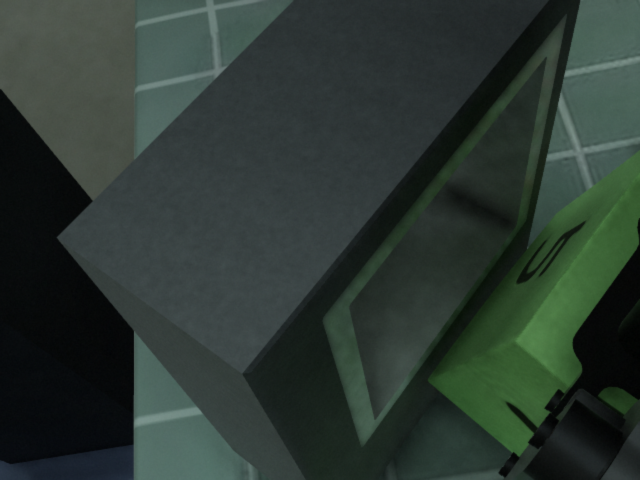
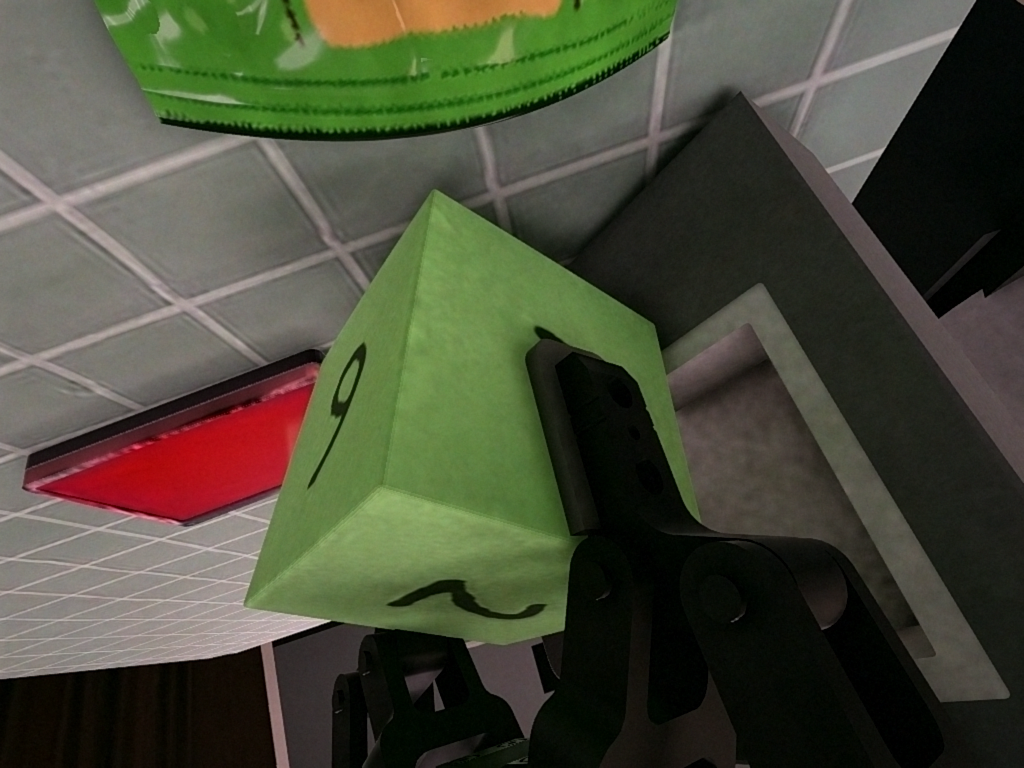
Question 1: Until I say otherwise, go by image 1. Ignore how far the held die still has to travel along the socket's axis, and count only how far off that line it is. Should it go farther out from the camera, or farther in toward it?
Farther in toward the camera, 23 mm.
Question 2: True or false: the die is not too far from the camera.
False
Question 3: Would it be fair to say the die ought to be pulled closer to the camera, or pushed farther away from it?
pulled
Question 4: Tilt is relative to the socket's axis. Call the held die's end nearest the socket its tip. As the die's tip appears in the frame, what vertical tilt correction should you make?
Tip tilted down
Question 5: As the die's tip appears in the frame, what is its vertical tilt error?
Tip tilted up
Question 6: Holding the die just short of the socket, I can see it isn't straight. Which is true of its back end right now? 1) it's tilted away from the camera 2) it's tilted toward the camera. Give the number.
1
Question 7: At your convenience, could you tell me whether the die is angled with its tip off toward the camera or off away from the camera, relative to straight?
Toward
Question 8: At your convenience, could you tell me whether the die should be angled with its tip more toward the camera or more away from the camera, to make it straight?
Away
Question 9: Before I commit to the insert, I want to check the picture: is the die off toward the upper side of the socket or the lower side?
It's off toward the upper side in the picture.
